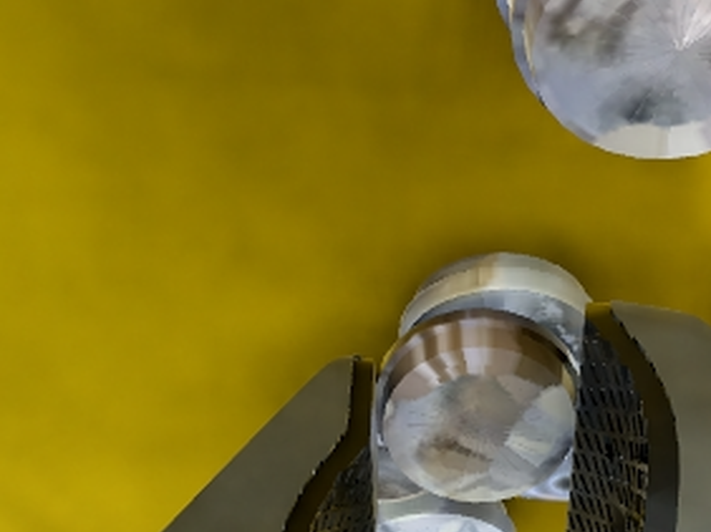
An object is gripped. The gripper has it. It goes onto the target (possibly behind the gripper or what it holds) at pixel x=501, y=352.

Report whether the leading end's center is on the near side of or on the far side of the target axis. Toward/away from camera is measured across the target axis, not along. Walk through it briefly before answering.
Leading end at (478, 393), target at (501, 352)
Gap along the axis ≈ 4.1 mm
Pushed straight on, it lands at (477, 366)
Its miss has a component of 13.8 px to the far side
Scale that way ≈ 4.69 px/mm
Offset = 13.8 / 4.69 = 2.9 mm
Answer: far side
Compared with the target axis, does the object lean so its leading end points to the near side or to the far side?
far side
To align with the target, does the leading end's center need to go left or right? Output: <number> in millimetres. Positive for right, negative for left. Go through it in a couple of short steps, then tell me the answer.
Leading end at (478, 393), target at (501, 352)
Gap along the axis ≈ 4.1 mm
Pushed straight on, it lands at (477, 366)
Its miss has a component of 23.9 px left
Scale that way ≈ 7.89 px/mm
Offset = 23.9 / 7.89 = 3.0 mm
Answer: 3.0
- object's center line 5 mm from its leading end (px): (479, 419)
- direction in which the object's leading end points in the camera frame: [-0.01, -0.41, 0.91]
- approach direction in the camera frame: [0.00, -0.69, 0.73]
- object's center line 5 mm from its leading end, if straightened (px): (478, 428)
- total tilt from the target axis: 19 degrees
